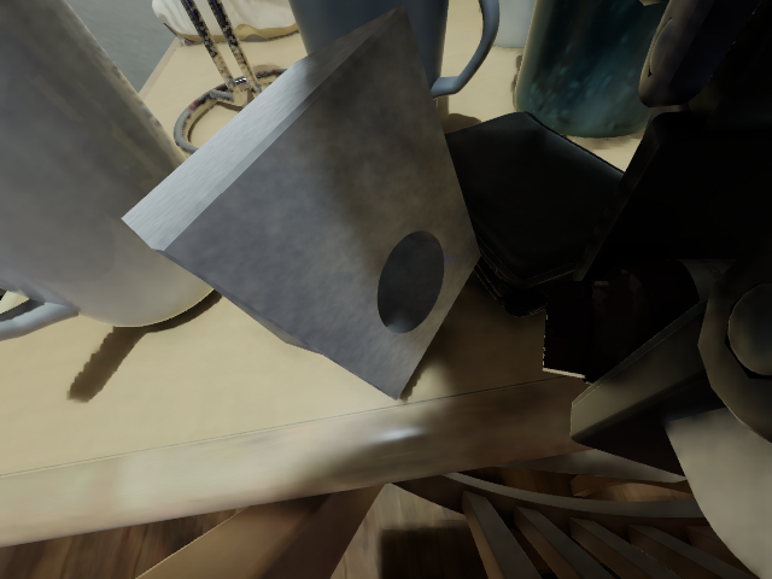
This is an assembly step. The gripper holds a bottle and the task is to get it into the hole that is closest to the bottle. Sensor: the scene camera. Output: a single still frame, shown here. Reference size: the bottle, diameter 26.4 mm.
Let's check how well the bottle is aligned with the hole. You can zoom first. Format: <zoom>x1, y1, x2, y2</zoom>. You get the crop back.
<zoom>350, 100, 760, 510</zoom>
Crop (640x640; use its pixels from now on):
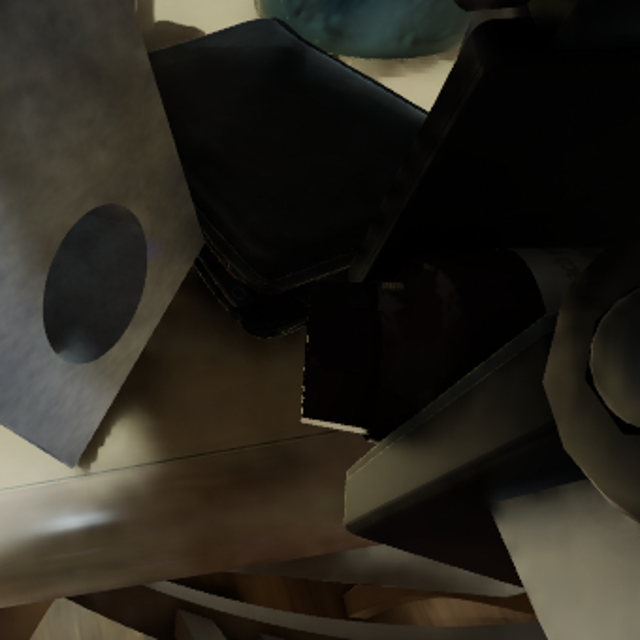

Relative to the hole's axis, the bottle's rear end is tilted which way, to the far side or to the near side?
Far side

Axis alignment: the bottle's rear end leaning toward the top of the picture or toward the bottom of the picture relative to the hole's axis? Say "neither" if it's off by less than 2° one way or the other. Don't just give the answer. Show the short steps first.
Leading end at (304, 352)
10 mm back along its center line: (404, 362)
If it were straight, that would be at (401, 383)
The difference has a component of 20.9 px toward the top of the picture
At about 8.78 px/mm, that's 20.9 / 8.78 = 2.4 mm
Its rear end leans asin(2.4 / 10) = 14° that way, so its leading end points toward the bottom of the picture
So: Up
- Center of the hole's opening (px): (101, 286)
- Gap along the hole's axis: 32.7 mm
